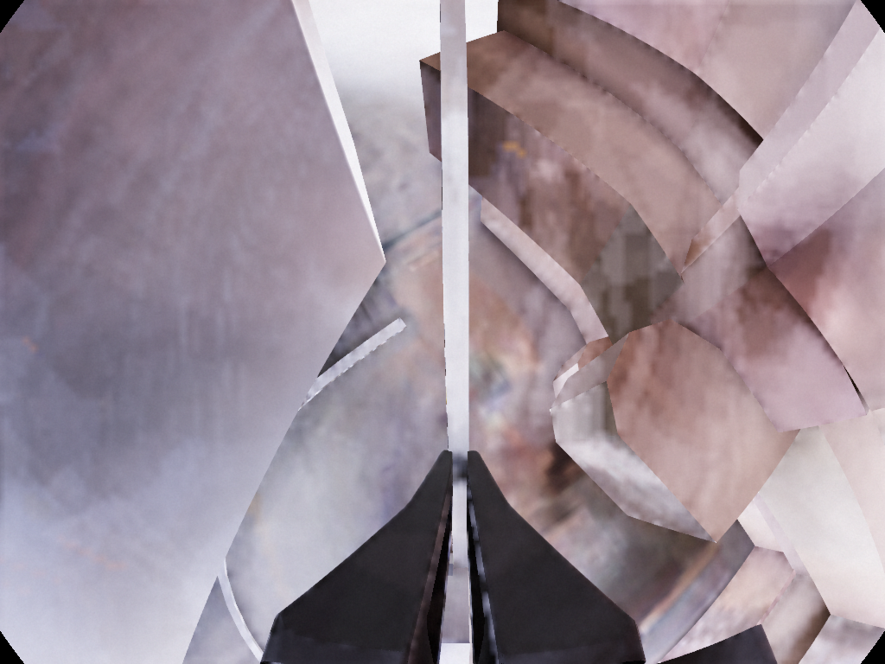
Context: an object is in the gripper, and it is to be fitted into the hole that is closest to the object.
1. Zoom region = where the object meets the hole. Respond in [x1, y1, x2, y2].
[390, 470, 510, 590]
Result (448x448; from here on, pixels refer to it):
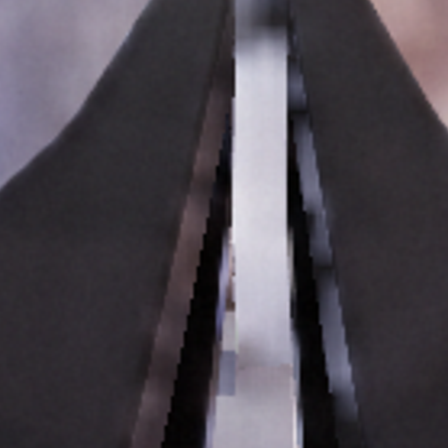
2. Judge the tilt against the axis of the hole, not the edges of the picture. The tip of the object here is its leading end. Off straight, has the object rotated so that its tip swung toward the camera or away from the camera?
Away from the camera
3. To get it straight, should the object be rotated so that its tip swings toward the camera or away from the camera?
Toward the camera
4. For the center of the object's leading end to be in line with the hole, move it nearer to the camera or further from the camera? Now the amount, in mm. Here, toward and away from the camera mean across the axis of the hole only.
further, 0.9 mm
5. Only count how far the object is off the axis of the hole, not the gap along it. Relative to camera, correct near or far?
Far
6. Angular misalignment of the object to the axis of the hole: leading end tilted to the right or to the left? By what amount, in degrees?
right, 1°
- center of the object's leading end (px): (265, 359)
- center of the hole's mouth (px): (180, 371)
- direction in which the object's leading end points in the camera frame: [0.03, 0.94, 0.34]
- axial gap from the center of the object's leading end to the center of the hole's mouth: 2.6 mm
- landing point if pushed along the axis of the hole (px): (265, 375)
